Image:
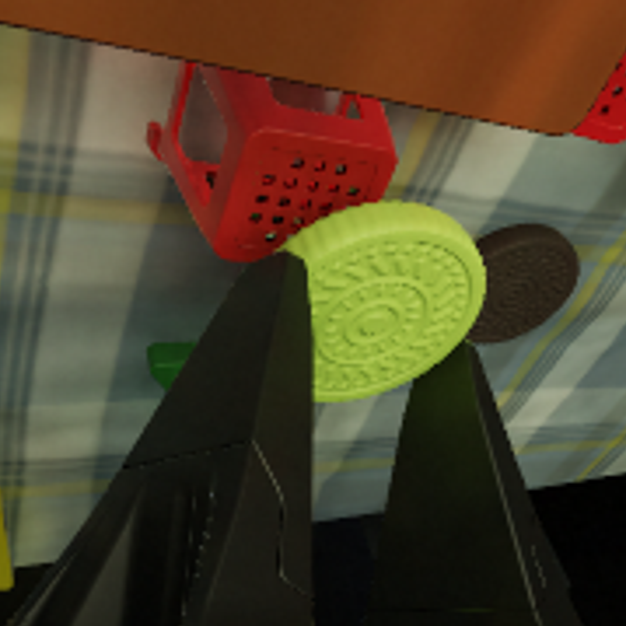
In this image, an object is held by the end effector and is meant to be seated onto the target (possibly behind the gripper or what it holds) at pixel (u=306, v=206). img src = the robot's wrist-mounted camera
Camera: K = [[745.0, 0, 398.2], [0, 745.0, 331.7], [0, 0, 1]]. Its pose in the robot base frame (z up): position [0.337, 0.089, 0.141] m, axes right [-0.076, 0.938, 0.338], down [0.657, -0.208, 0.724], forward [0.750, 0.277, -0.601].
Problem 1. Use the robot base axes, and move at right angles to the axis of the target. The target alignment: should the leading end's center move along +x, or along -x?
-x
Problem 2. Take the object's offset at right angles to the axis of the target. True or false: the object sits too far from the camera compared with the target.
True
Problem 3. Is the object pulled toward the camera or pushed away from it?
pushed
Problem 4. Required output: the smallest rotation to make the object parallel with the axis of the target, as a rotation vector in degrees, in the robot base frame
[1, 0, 0]
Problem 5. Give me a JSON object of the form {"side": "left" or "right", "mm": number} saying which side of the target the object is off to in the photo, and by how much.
{"side": "right", "mm": 2.6}
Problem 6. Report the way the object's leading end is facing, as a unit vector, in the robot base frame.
[-0.01, -0.01, -1.00]
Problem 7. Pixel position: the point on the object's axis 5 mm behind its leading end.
(369, 315)
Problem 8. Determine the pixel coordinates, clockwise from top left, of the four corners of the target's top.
(249, 122), (407, 150), (350, 272), (207, 261)
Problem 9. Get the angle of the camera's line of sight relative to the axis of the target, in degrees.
42
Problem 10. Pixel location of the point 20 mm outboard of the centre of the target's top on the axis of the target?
(339, 284)
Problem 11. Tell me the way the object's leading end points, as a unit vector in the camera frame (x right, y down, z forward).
[-0.35, -0.73, 0.59]
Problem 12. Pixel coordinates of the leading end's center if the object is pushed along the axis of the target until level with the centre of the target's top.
(341, 253)
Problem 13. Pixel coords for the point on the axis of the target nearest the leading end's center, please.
(324, 250)
